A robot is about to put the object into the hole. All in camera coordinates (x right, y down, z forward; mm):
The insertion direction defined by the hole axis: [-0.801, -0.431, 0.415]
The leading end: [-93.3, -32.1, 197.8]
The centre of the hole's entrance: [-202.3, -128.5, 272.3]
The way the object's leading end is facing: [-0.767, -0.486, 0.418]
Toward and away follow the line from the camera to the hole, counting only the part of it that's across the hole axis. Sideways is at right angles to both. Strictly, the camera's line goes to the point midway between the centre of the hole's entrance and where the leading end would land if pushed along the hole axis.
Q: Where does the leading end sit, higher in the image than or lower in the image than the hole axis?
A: lower

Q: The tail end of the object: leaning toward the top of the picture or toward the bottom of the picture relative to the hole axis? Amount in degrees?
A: down, 4 degrees

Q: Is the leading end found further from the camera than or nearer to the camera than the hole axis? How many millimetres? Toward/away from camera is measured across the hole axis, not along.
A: nearer, 9.1 mm
